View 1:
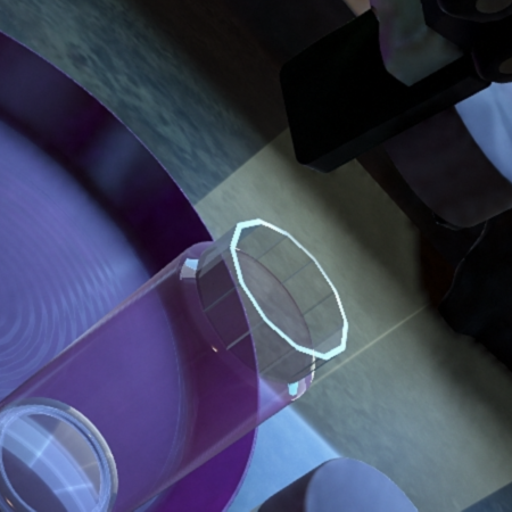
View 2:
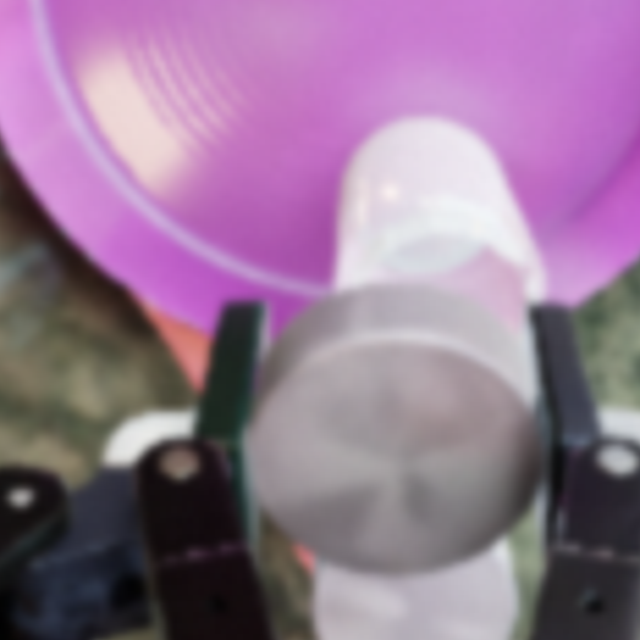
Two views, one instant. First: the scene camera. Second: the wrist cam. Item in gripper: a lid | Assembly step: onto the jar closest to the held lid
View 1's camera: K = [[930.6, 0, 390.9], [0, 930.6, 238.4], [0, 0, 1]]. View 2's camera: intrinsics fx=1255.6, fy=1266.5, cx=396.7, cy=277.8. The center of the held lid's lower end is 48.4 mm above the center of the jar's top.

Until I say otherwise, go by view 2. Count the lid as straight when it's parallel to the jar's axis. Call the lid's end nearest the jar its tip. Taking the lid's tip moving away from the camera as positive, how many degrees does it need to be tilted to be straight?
11°

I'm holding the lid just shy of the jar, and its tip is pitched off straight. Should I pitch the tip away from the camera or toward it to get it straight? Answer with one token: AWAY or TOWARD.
AWAY

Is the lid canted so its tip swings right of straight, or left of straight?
Right

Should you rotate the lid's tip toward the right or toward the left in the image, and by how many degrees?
Toward the left, 2°

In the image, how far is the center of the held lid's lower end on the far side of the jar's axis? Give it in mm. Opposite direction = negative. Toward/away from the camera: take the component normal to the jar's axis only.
-5.8

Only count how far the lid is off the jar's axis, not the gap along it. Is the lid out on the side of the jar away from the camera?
No
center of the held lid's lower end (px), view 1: [425, 128]
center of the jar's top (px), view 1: [292, 287]
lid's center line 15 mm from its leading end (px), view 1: [490, 93]
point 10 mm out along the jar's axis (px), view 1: [324, 263]
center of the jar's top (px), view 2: [444, 319]
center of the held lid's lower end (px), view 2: [395, 403]
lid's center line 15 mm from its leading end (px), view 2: [396, 464]
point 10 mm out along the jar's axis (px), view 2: [447, 338]
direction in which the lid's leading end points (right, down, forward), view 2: [-0.01, -0.49, 0.87]
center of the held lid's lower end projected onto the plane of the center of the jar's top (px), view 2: [389, 297]
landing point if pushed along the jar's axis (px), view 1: [254, 262]
